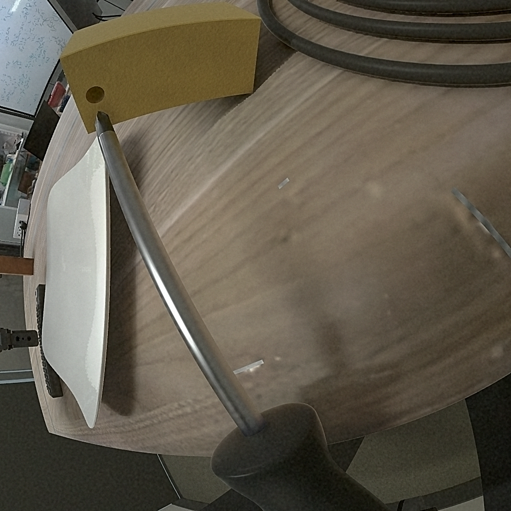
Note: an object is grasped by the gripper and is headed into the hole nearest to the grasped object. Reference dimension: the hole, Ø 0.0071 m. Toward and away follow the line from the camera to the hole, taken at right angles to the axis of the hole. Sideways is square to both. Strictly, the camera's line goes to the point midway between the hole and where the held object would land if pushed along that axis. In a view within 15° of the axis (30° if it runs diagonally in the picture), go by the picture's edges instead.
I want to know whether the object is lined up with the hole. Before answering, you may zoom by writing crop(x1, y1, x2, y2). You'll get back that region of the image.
crop(60, 60, 160, 160)
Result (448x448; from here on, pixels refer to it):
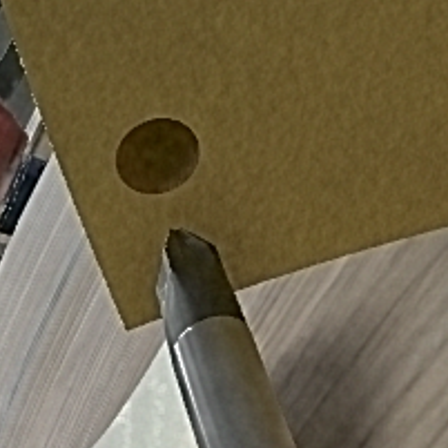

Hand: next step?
Swing the object's back end 12 degrees left and 7 degrees toward the camera, pivoting on its leading end. Move the object 2 mm left and 5 mm toward the camera. Then guide it straight in.

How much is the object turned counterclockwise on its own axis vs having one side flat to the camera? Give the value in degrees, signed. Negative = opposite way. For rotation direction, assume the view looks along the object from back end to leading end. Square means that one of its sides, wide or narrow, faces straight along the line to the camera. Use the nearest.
-24

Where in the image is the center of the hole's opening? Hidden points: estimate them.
[157, 156]

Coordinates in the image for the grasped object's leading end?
[174, 233]

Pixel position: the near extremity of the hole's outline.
[160, 117]

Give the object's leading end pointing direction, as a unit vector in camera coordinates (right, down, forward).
[-0.51, -0.84, 0.17]

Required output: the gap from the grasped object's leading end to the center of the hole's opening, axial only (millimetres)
5 mm

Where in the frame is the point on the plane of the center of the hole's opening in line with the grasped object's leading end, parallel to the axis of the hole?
[175, 204]

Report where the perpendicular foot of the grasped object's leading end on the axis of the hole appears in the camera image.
[155, 184]
